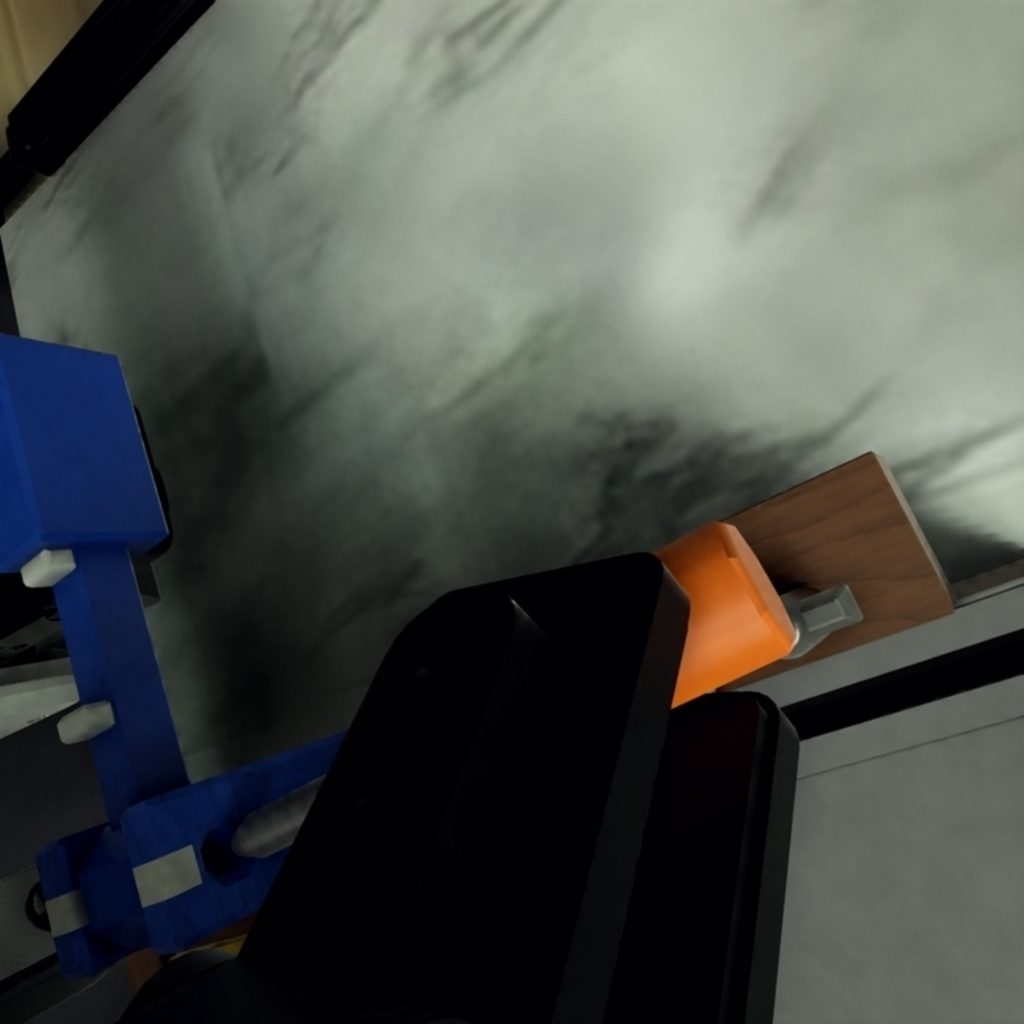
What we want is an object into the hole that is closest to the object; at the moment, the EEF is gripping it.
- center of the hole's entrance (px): [228, 849]
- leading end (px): [238, 845]
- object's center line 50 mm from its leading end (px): [539, 692]
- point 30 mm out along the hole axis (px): [381, 794]
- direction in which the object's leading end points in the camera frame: [-0.81, 0.49, 0.33]
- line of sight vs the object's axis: 44°
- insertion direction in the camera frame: [-0.78, 0.42, 0.47]
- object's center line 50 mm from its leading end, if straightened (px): [528, 741]
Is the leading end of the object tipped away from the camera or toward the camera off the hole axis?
toward
